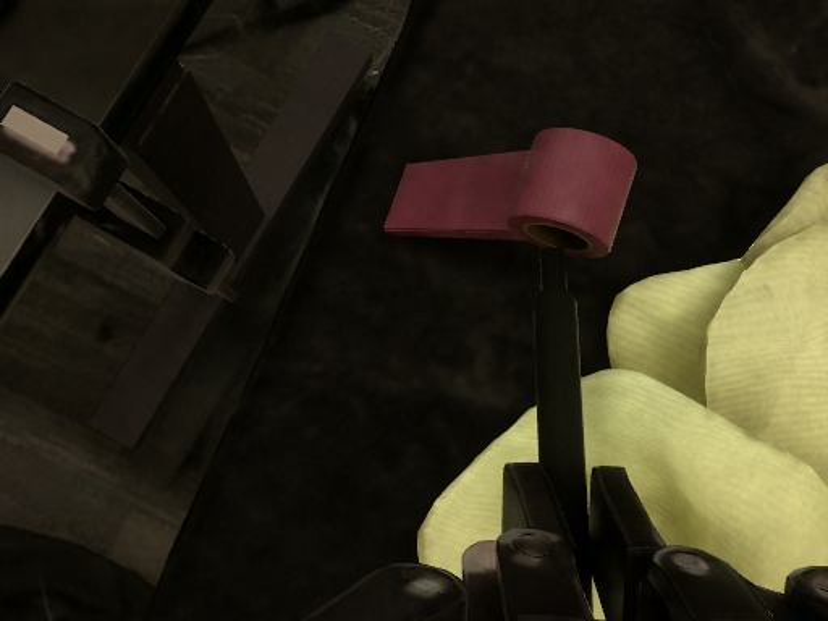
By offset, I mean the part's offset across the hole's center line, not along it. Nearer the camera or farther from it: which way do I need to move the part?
Nearer the camera.
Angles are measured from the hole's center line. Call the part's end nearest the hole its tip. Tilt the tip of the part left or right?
Right
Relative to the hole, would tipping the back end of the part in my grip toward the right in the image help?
No
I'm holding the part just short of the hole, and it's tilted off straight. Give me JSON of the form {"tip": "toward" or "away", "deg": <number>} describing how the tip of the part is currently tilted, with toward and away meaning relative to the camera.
{"tip": "away", "deg": 10}
